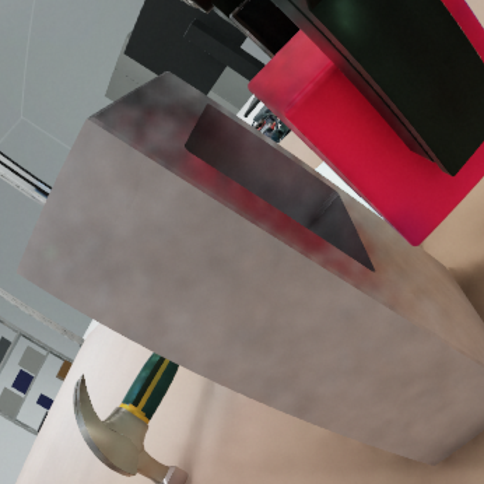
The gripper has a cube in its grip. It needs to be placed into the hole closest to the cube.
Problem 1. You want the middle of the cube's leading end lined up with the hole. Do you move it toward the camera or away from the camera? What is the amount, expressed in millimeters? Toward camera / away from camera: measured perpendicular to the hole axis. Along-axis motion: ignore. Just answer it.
toward, 2.5 mm

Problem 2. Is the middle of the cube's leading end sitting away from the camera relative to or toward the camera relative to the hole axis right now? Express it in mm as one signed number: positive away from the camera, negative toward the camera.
2.5

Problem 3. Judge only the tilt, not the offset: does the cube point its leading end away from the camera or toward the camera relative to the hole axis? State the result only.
toward

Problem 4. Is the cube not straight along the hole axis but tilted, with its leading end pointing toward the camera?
yes

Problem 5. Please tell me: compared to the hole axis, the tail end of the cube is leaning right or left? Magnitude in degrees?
right, 6 deg

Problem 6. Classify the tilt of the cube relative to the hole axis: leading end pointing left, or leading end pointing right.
left

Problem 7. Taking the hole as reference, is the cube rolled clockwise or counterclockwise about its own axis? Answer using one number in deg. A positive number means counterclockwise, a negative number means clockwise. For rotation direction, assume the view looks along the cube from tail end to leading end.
7

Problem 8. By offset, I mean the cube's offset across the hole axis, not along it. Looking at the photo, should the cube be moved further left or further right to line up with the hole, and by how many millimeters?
Further left, 6.7 mm

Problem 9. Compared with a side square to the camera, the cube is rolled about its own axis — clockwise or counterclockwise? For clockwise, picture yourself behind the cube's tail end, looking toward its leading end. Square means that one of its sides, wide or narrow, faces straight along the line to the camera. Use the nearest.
counterclockwise
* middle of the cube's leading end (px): x=324, y=159
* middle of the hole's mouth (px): x=281, y=175
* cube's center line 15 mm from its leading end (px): x=361, y=121
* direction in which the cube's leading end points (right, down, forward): [-0.68, 0.71, 0.18]
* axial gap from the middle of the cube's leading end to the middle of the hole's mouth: 10.5 mm
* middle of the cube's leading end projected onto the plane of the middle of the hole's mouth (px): x=301, y=188
